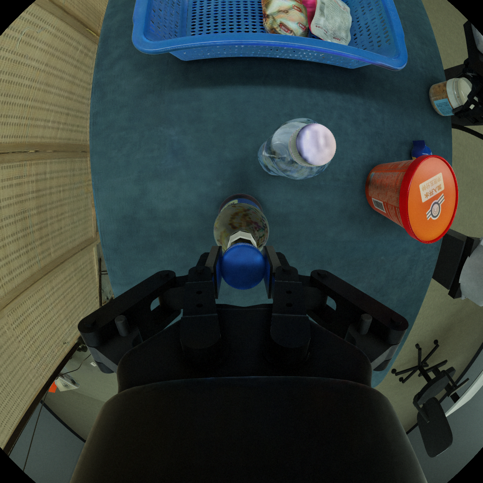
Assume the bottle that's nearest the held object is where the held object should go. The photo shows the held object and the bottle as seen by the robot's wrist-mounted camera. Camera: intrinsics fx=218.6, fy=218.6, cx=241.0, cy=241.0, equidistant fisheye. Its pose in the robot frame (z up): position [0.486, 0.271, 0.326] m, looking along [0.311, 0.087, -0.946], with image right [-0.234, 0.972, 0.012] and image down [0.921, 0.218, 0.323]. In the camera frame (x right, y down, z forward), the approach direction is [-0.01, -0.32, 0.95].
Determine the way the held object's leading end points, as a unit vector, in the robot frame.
[0.28, 0.06, -0.96]
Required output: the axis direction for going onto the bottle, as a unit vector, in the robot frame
[0.00, 0.00, -1.00]
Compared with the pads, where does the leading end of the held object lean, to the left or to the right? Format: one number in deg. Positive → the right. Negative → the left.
-1
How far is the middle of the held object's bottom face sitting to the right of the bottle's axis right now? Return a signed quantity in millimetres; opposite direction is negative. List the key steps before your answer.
Leading end at (242, 263), bottle at (241, 250)
Gap along the axis ≈ 27.3 mm
Pushed straight on, it lands at (242, 250)
Its miss has a component of 0.1 px to the right
Scale that way ≈ 1.2 px/mm
Offset = 0.1 / 1.2 = 0.1 mm
=> +0.1
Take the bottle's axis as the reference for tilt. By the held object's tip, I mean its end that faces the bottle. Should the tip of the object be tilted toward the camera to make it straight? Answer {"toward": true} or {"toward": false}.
{"toward": true}
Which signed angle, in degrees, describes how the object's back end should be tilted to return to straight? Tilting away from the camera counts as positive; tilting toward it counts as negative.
+16°
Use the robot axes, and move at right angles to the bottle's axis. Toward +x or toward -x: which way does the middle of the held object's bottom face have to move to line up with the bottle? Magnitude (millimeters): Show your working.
Move to the right ≈ -0.1 mm, along [-0.27, 0.96, 0.00]
Move further from the camera ≈ 0.1 mm, along [0.96, 0.27, 0.00]
x: -0.1 × -0.27 + 0.1 × 0.96 = 0.1 mm
=> +x, 0.1 mm
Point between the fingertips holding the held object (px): (242, 261)
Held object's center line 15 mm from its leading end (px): (243, 267)
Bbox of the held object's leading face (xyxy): [221, 242, 263, 284]
